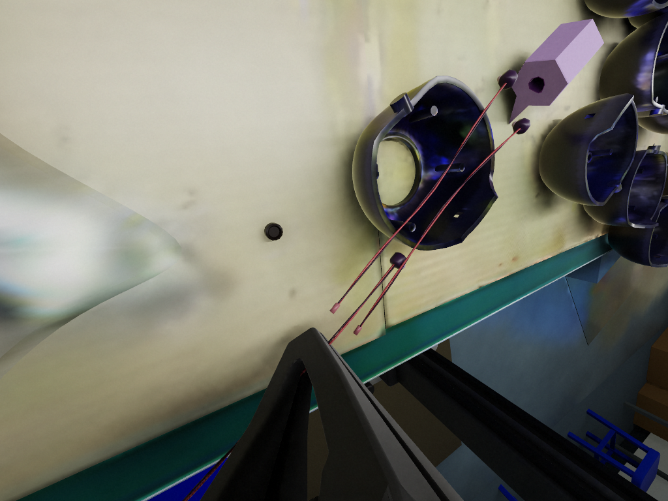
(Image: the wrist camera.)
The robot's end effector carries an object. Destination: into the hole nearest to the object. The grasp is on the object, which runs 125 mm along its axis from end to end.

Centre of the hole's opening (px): (537, 84)
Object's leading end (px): (402, 256)
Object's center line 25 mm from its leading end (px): (363, 300)
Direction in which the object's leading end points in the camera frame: [0.67, -0.71, 0.18]
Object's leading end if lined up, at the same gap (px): (387, 248)
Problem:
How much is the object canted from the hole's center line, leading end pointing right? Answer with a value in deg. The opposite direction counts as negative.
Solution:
-1
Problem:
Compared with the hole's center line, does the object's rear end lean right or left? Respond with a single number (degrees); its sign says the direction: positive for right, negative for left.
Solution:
1
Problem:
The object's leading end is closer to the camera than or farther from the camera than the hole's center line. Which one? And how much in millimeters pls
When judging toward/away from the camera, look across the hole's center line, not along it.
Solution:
5 mm closer
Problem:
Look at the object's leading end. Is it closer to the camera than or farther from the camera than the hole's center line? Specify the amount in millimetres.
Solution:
5 mm closer
